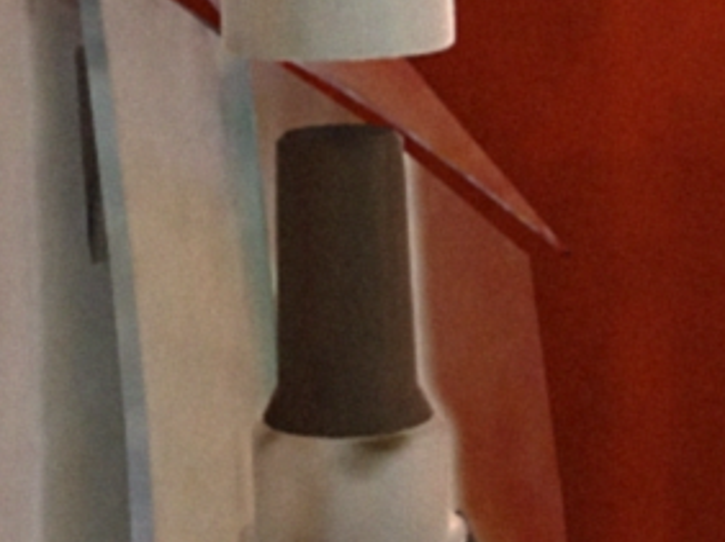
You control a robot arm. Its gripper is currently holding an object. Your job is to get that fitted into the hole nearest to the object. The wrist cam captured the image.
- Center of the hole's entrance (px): (338, 46)
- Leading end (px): (338, 131)
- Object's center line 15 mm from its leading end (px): (346, 359)
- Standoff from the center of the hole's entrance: 5 mm
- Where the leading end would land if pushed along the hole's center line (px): (335, 49)
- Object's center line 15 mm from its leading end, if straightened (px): (348, 359)
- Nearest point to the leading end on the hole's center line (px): (342, 127)
